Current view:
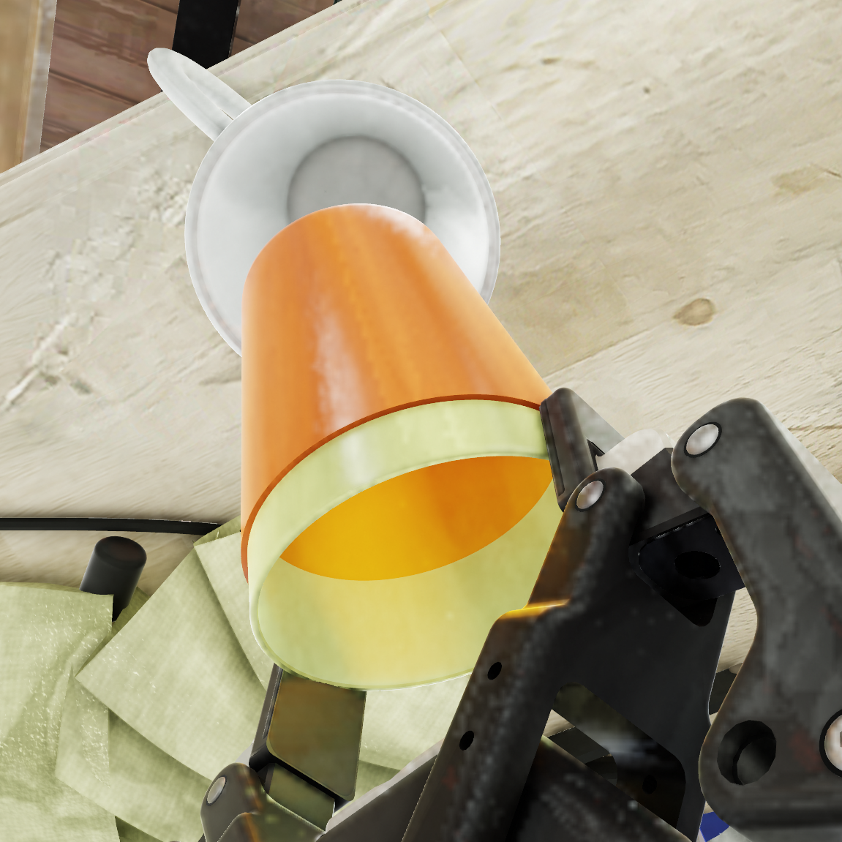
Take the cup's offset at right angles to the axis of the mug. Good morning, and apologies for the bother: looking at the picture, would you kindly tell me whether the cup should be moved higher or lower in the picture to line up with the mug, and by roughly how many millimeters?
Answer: Higher, by 10.0 mm

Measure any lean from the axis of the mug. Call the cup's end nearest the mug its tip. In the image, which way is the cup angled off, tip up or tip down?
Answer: Tip up

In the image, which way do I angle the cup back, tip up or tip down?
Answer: Tip down

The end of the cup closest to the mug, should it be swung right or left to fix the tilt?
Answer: It should be swung right.

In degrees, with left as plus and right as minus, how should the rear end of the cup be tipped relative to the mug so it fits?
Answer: +12°

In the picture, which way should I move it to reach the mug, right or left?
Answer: left

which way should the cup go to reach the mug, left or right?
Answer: left
